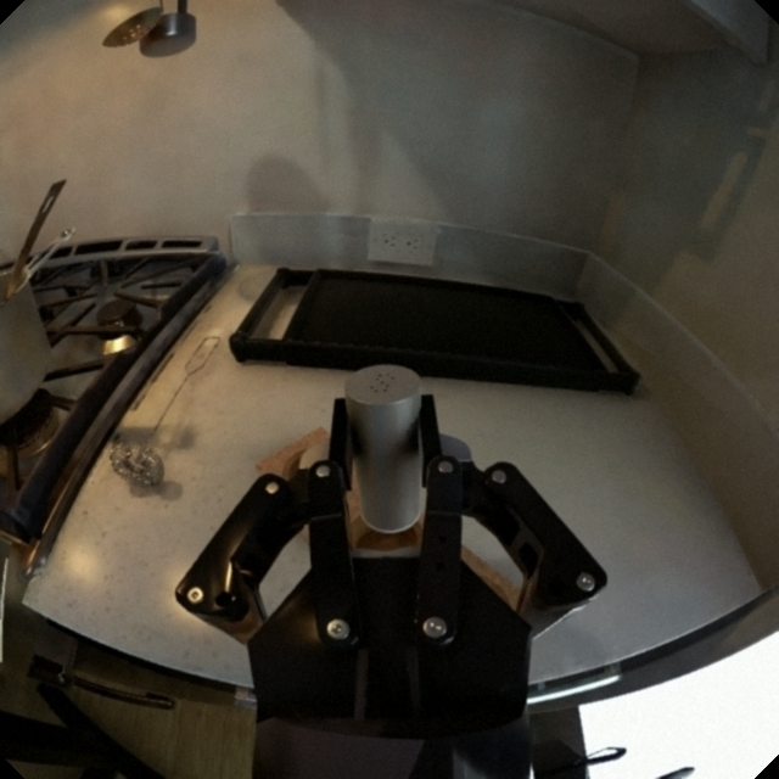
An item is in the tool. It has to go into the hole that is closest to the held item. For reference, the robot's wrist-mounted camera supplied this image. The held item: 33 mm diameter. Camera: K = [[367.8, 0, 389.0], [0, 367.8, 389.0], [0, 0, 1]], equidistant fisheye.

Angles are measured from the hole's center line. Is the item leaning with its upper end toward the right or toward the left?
Its upper end is leaning toward the left.
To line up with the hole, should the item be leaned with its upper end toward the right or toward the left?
Its upper end should be leaned toward the right.
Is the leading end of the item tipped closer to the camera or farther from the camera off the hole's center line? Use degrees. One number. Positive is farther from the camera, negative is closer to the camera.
-7
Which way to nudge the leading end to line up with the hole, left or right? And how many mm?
0.9 mm right
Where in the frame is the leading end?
[390, 509]
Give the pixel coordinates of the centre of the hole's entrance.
[386, 539]
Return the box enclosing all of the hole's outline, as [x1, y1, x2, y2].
[354, 513, 417, 568]
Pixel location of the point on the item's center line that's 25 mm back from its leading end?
[388, 477]
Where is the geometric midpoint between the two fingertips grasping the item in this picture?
[384, 408]
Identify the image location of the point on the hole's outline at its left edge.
[355, 533]
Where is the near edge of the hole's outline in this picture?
[380, 567]
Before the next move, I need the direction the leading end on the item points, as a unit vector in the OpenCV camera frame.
[0.05, 0.85, 0.52]
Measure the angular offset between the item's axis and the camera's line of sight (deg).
40
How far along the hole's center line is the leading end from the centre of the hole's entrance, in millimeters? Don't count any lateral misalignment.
32.2 mm
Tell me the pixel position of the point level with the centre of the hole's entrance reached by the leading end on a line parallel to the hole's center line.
[385, 536]
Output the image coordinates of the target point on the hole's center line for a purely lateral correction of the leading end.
[391, 512]
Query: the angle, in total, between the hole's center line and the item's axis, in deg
11
